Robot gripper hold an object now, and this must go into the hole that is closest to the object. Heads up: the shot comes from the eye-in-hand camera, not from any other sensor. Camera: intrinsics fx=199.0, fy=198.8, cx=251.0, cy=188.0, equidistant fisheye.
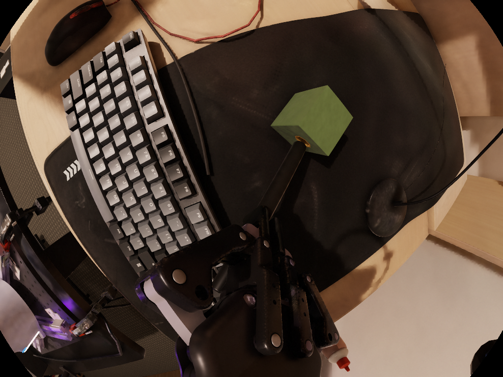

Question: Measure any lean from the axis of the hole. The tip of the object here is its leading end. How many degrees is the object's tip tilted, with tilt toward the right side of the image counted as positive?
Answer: -6°
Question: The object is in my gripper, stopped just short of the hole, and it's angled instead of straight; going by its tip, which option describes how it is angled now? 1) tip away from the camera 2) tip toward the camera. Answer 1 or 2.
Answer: 1
